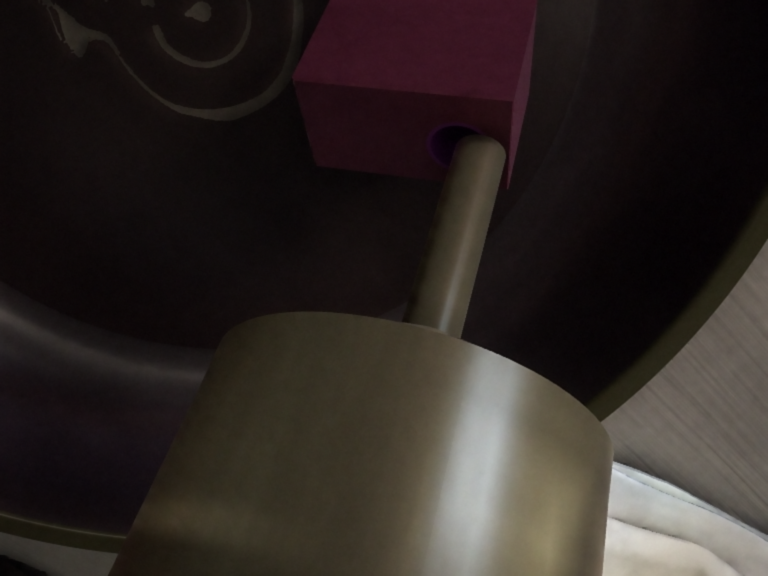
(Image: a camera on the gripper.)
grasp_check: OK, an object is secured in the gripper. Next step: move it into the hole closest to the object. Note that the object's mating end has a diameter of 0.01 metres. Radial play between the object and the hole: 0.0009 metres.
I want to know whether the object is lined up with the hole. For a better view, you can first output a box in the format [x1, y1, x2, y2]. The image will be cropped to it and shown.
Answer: [380, 90, 590, 300]
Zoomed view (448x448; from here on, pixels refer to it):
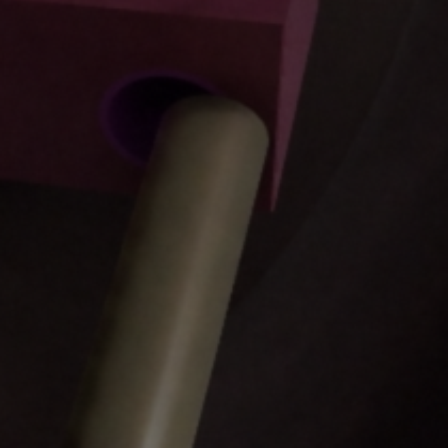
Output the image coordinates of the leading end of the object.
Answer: (213, 135)
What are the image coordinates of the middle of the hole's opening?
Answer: (170, 124)
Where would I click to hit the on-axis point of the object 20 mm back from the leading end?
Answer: (166, 306)
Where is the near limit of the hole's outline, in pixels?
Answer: (181, 78)
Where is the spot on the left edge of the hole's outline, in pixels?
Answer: (107, 109)
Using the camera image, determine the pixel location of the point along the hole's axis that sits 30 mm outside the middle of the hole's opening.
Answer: (96, 388)
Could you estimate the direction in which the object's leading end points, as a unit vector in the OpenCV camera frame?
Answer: [0.27, -0.82, 0.50]
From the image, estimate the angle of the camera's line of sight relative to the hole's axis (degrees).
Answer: 46
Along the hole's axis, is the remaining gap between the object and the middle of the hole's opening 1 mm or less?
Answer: Yes
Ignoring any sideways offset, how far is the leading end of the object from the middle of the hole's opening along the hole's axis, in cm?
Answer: 0.03 cm
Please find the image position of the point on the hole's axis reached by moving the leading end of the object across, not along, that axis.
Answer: (169, 127)
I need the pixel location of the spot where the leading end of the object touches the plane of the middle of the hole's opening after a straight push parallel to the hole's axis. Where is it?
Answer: (214, 132)
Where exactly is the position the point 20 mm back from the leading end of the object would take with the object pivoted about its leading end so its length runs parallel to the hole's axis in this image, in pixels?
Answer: (170, 305)
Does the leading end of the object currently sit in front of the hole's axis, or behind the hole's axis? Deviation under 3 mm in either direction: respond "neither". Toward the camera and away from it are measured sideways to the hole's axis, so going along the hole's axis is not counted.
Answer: neither
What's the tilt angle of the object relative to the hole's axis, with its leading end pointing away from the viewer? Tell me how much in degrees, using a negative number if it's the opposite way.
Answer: -1
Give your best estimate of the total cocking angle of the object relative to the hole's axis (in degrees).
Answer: 1
